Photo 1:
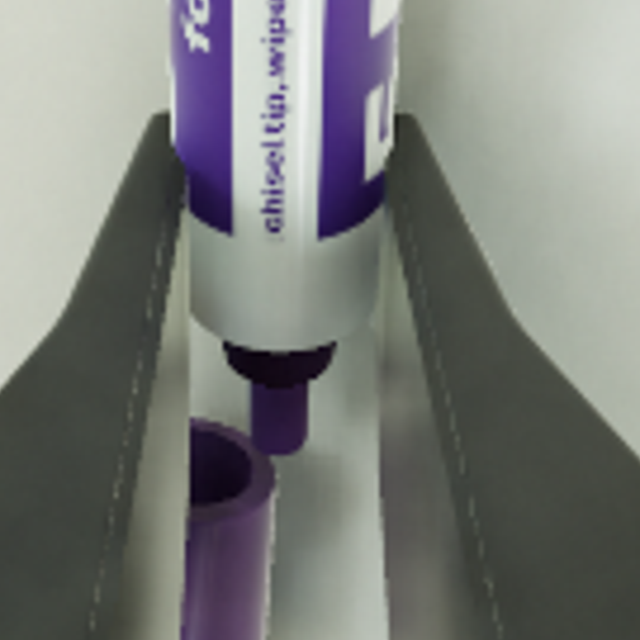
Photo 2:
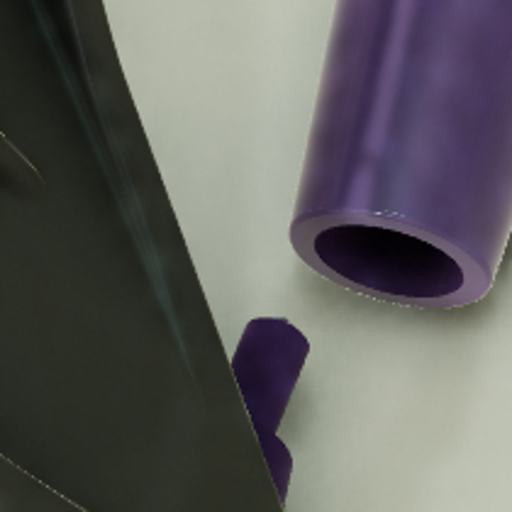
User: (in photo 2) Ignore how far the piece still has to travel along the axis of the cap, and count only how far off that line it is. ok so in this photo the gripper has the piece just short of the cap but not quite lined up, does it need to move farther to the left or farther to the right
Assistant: farther to the right
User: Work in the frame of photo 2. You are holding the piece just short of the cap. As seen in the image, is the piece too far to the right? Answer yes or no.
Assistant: No
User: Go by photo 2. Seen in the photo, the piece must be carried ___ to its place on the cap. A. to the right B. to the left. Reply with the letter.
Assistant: A
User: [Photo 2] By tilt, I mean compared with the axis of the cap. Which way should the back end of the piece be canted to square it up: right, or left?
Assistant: It should be canted right.
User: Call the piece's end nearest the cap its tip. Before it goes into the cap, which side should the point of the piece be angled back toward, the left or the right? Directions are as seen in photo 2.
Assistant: It should be angled back toward the left.
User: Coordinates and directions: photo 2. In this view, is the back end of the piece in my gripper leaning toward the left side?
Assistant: Yes
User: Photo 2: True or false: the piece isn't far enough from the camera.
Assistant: False
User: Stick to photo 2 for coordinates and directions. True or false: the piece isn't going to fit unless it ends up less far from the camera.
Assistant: True
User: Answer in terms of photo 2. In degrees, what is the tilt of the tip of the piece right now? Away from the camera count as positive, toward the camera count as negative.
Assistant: +11.0°
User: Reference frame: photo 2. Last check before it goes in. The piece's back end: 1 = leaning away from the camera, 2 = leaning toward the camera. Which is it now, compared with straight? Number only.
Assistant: 2
